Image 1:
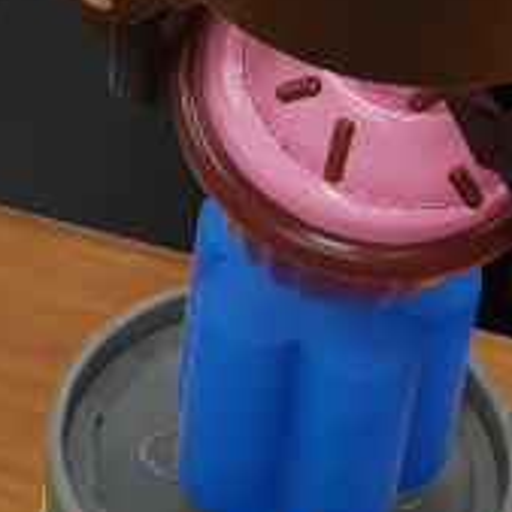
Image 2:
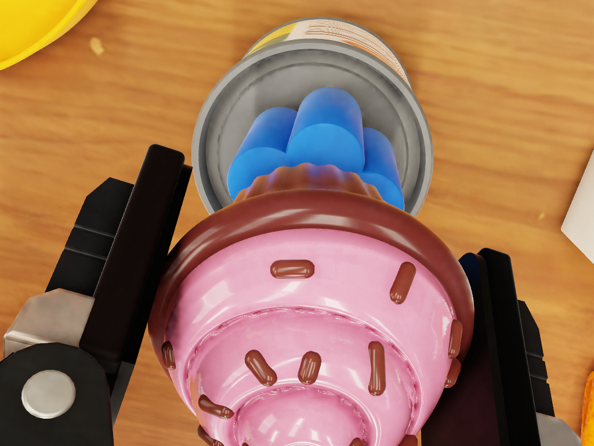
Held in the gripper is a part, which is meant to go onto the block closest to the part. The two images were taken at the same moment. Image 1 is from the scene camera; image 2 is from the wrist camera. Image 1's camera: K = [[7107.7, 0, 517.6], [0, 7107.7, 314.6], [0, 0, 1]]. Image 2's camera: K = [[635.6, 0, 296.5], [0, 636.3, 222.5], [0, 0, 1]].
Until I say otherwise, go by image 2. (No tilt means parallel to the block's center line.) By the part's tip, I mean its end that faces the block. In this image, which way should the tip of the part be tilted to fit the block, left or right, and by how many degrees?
Right, 5 degrees

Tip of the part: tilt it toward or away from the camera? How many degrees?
Away, 11°
